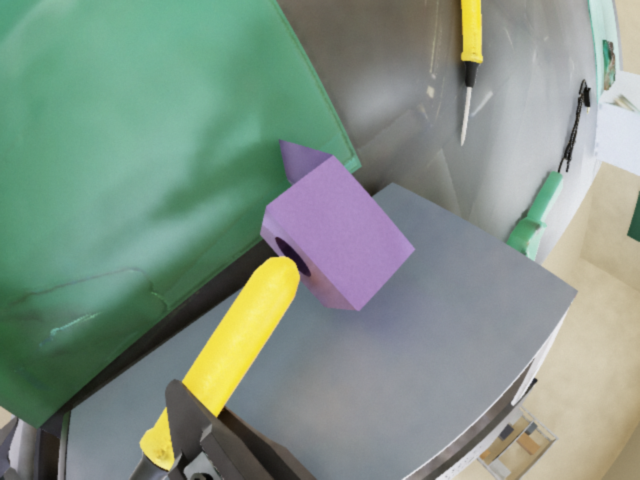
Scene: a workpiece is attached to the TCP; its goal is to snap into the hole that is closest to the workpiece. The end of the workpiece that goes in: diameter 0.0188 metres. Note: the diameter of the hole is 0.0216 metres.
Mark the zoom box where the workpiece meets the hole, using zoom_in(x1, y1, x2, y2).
zoom_in(110, 160, 320, 370)
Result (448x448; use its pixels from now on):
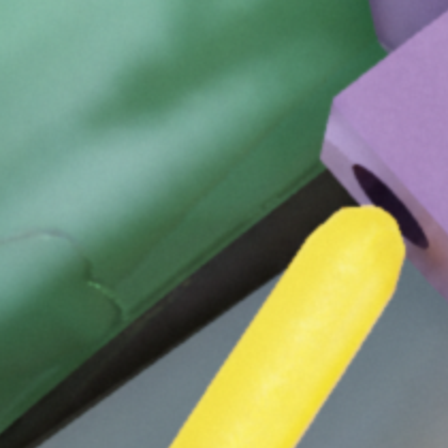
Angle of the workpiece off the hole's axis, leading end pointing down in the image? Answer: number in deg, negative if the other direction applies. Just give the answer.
-13
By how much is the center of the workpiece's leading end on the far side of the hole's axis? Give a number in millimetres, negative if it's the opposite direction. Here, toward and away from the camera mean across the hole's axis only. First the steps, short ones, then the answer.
Leading end at [382, 216], hole at [389, 207]
Gap along the axis ≈ 2.3 mm
Pushed straight in, it lands at [391, 209]
Its miss has a component of 0.1 px towards the camera
Scale that way ≈ 1.08 px/mm
Offset = 0.1 / 1.08 = 0.1 mm
Answer: -0.1
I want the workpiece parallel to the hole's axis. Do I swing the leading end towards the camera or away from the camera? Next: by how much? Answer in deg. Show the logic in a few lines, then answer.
If it were straight, the workpiece would be seen about 79° from end-on
It's seen about 70° from end-on
Its rear end leans 79 - 70 = 9° towards the camera, so its leading end points away from the camera
Answer: Towards, 9°
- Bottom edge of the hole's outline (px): [427, 249]
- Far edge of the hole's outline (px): [381, 214]
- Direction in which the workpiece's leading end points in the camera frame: [0.49, -0.74, 0.46]
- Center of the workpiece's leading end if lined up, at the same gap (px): [381, 215]
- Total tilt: 16°
